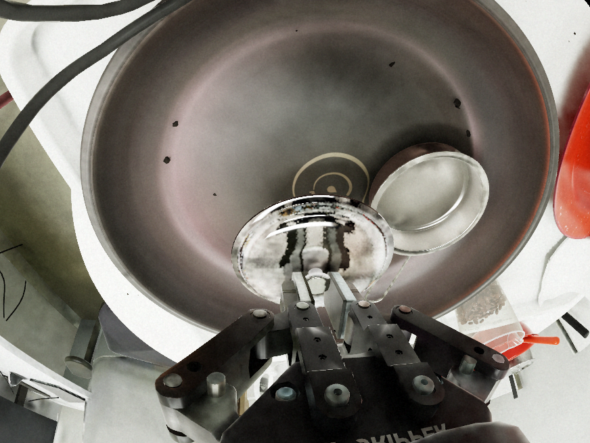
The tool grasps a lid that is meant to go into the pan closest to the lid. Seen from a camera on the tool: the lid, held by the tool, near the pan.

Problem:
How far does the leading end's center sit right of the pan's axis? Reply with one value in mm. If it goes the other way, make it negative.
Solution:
-19.1
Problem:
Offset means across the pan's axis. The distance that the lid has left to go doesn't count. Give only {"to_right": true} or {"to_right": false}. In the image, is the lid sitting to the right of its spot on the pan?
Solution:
{"to_right": false}
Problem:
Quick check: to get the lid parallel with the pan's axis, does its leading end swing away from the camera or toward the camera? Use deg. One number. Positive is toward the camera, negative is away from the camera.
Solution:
2.1
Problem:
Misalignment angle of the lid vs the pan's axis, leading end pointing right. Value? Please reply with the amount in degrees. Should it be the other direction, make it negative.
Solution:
-0.3
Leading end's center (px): (313, 260)
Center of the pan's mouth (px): (344, 247)
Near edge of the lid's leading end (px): (297, 195)
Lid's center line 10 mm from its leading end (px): (315, 274)
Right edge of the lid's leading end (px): (393, 247)
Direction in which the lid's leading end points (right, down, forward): [0.05, -0.75, 0.66]
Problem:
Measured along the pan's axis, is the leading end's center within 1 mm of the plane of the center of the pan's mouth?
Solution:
No
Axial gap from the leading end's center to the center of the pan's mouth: 6.0 mm
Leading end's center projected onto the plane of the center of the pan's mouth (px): (313, 253)
